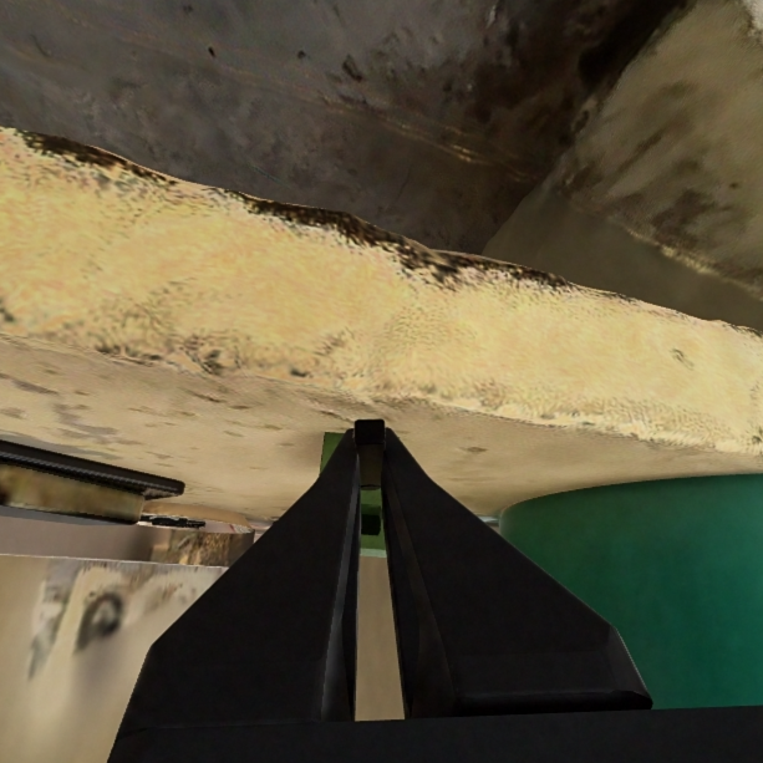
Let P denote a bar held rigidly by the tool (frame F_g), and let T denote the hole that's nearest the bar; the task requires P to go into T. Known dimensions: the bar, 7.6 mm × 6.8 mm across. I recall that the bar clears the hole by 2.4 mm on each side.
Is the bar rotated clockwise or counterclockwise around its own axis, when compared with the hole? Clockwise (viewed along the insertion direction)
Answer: counterclockwise
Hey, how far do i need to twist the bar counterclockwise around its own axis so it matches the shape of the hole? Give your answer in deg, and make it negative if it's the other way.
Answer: -6.2
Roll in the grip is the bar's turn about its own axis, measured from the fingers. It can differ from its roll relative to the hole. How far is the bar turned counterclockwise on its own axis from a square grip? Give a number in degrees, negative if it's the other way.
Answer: -0.3
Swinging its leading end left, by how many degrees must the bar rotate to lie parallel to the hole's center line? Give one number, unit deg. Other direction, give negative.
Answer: 0.3
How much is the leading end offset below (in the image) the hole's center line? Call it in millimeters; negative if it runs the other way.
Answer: -7.7
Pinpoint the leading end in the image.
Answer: [371, 480]
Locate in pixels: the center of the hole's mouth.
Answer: [365, 519]
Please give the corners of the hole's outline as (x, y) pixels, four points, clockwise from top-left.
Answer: [351, 502], [382, 505], [380, 536], [348, 533]
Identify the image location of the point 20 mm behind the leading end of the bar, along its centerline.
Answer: [370, 463]
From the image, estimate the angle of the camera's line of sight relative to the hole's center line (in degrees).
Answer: 7.8
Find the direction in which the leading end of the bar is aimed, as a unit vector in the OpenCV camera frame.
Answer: [0.02, 0.43, 0.90]
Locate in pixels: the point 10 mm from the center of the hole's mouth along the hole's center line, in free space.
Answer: [365, 515]
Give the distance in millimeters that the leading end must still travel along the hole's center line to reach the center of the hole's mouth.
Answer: Hard to tell from nearly end-on: roughly 28 to 46 mm. A side view would settle it.
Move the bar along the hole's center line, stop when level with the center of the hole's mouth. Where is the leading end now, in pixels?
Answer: [371, 498]
